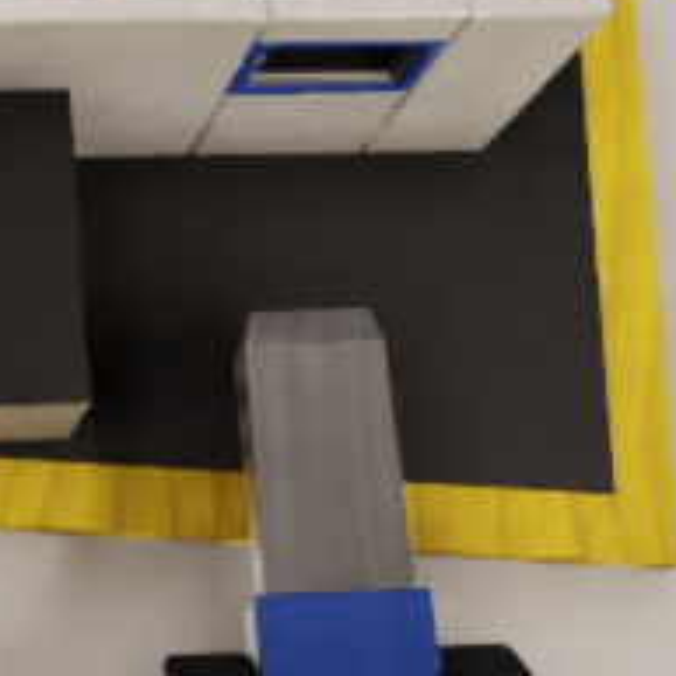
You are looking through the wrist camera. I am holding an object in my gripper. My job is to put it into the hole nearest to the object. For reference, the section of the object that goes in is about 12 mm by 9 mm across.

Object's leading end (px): [304, 319]
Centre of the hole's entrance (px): [334, 69]
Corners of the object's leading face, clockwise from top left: [242, 311], [374, 305], [363, 326], [236, 332]
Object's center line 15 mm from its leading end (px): [323, 498]
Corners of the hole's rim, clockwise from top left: [271, 49], [425, 47], [394, 87], [246, 89]
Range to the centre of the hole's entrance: 21.0 cm
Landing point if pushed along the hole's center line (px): [276, 82]
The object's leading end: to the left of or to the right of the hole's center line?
Left
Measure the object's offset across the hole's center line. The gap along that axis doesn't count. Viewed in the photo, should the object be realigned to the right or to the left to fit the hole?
Right
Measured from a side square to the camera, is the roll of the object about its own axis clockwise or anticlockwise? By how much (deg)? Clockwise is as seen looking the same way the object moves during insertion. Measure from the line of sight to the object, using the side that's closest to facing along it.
Clockwise, 6°
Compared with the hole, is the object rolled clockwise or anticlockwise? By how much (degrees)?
Anticlockwise, 8°
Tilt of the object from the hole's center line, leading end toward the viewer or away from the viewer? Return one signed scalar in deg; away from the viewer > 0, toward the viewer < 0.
0
